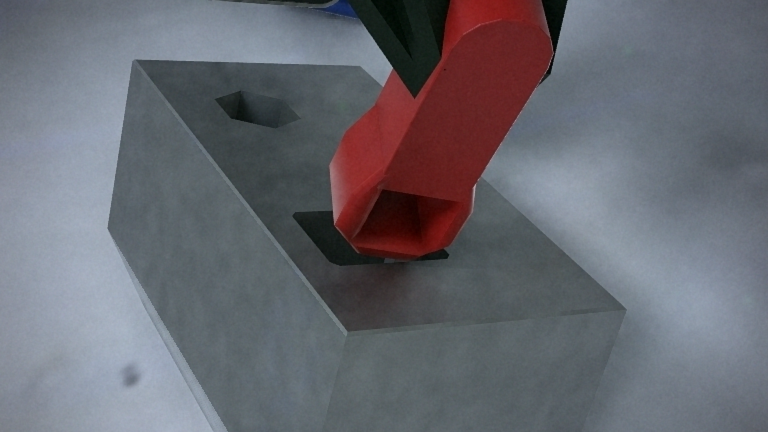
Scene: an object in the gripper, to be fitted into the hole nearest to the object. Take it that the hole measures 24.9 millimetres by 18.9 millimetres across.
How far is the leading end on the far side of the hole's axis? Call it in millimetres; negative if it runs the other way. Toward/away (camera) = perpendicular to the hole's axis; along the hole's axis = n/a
-1.8
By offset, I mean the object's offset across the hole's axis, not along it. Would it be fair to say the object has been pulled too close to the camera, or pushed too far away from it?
pulled
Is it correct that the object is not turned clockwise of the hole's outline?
No
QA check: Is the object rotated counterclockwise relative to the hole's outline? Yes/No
No
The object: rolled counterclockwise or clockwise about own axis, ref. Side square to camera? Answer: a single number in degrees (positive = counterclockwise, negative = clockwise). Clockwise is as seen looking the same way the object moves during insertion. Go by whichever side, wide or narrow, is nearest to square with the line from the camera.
27
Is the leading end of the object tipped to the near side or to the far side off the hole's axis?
far side
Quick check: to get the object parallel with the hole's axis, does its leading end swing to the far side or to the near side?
near side
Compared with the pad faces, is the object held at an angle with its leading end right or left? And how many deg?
0°
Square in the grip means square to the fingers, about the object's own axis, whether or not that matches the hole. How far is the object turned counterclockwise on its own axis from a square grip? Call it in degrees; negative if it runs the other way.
-11
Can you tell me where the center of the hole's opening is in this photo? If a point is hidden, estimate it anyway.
(370, 235)
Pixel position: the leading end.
(378, 226)
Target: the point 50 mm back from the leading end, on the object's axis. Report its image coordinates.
(489, 27)
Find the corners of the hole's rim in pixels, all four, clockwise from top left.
(288, 212), (404, 207), (453, 258), (333, 266)
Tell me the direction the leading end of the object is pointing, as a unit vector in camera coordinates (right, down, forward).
[-0.34, 0.61, 0.71]
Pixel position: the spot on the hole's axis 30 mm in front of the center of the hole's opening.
(409, 85)
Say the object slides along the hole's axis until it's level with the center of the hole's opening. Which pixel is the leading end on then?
(374, 241)
